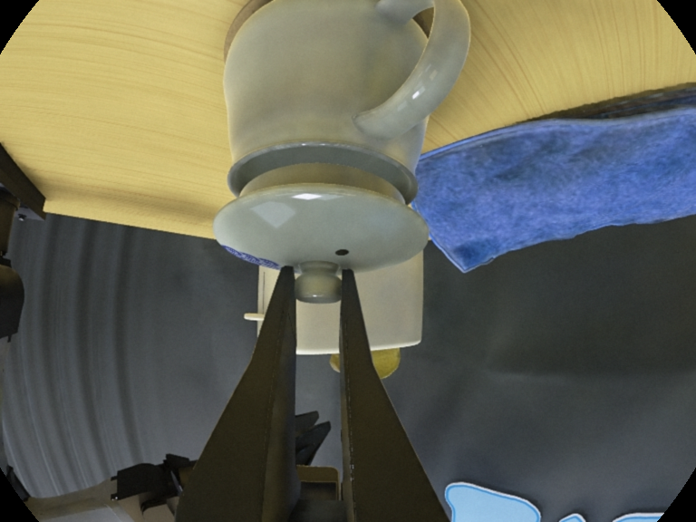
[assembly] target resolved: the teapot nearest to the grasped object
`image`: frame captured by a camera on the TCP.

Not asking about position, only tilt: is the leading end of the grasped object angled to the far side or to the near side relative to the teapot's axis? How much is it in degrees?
Far side, 9 degrees

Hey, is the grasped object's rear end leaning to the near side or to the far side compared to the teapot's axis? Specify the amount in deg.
Near side, 9 degrees

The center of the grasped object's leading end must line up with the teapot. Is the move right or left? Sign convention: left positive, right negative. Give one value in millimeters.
0.2

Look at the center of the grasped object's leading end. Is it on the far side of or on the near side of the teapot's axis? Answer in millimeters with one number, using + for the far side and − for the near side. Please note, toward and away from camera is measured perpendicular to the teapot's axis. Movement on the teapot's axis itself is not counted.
-2.8

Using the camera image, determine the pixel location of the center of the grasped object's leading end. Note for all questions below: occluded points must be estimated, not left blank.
(321, 210)

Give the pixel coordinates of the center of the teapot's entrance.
(322, 194)

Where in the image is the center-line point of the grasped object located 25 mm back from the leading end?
(318, 290)

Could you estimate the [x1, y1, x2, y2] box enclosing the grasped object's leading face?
[239, 159, 405, 241]

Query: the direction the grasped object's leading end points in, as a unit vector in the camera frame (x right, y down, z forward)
[0.01, -0.95, 0.30]

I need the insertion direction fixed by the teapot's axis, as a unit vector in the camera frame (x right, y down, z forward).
[0.03, -0.99, 0.15]

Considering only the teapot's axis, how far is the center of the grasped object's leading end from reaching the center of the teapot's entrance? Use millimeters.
6.6 mm

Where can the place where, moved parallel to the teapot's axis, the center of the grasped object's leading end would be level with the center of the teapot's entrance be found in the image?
(322, 191)

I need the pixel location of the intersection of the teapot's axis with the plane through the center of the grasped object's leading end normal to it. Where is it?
(320, 213)

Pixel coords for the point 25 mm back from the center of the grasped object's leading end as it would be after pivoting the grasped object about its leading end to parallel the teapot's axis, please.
(318, 291)
